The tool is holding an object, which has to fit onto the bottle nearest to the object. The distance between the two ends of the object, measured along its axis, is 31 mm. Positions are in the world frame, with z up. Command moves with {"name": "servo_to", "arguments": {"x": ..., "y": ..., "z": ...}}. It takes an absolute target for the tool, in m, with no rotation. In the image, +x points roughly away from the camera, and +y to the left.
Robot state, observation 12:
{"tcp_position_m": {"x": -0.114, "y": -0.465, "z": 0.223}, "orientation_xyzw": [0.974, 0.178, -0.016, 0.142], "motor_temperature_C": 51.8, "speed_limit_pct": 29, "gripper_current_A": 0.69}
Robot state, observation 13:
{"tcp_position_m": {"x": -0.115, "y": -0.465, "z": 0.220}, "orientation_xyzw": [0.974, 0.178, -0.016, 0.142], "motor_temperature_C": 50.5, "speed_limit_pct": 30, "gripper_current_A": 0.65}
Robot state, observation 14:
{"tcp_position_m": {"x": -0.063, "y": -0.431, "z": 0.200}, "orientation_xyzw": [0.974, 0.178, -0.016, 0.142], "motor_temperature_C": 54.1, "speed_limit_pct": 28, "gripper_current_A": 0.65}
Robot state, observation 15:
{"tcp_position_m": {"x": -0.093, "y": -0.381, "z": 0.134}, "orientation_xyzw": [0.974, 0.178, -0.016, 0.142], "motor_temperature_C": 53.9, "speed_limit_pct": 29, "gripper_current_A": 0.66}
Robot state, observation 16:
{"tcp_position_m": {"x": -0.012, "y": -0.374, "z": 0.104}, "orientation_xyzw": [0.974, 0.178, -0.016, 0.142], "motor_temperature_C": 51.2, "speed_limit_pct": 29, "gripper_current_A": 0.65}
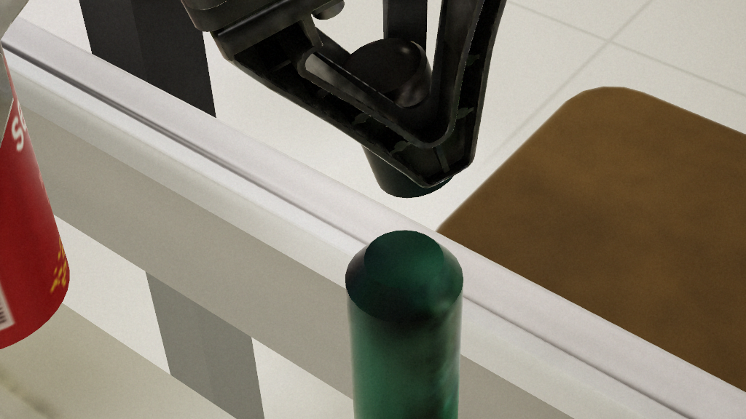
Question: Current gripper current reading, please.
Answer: 0.65 A

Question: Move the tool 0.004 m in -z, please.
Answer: {"name": "servo_to", "arguments": {"x": -0.012, "y": -0.374, "z": 0.100}}

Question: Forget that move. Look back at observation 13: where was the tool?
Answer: {"x": -0.115, "y": -0.465, "z": 0.220}
